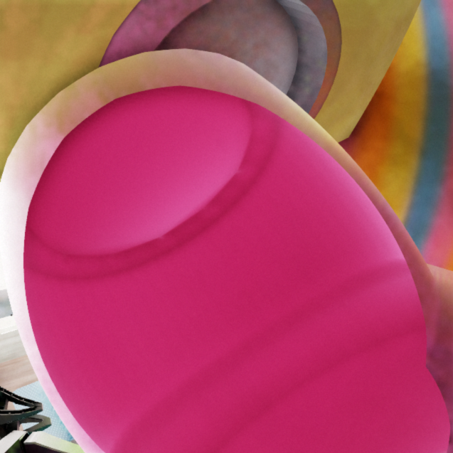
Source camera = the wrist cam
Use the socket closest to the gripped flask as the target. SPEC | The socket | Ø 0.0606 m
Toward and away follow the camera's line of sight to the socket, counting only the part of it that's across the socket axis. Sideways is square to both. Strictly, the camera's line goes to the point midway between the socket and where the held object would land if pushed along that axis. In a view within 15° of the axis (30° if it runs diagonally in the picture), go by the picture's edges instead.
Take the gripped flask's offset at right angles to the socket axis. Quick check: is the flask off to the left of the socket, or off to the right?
It's off to the left.
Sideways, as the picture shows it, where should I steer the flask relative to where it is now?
Further right
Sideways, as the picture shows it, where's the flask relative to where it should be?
Too far left
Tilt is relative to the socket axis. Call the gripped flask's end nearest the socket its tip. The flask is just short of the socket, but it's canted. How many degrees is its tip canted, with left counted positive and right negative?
-3°
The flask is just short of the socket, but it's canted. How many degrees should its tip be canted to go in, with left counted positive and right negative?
+3°
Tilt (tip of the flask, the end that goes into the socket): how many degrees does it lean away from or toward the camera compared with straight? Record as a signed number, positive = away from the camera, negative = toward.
-2°
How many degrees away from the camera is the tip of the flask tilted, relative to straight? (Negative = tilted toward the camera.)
-2°
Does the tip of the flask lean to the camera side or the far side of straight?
It leans to the camera side, by 2°.
